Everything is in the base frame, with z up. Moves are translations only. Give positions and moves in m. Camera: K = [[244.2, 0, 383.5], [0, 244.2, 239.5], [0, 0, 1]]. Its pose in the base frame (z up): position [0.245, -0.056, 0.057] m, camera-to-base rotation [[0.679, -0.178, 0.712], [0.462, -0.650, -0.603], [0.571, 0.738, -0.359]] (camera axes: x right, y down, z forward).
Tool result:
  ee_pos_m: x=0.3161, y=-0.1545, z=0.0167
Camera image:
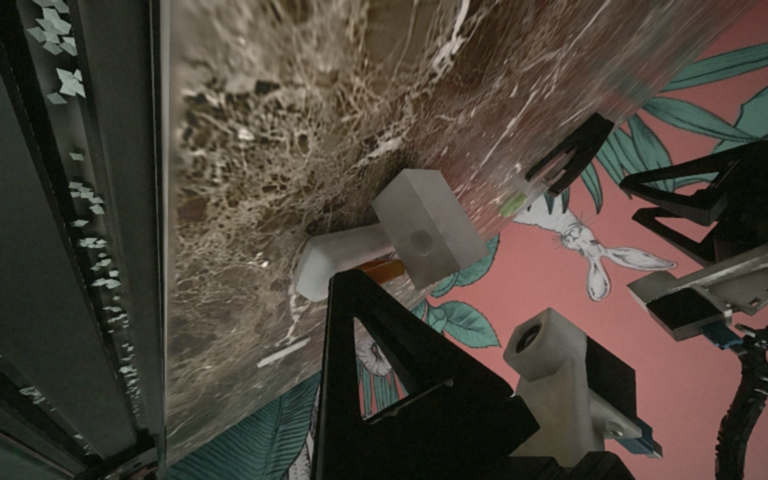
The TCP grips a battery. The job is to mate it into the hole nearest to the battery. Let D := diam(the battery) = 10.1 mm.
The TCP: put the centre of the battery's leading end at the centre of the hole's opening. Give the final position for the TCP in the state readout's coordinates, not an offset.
x=0.3178, y=-0.1351, z=0.0158
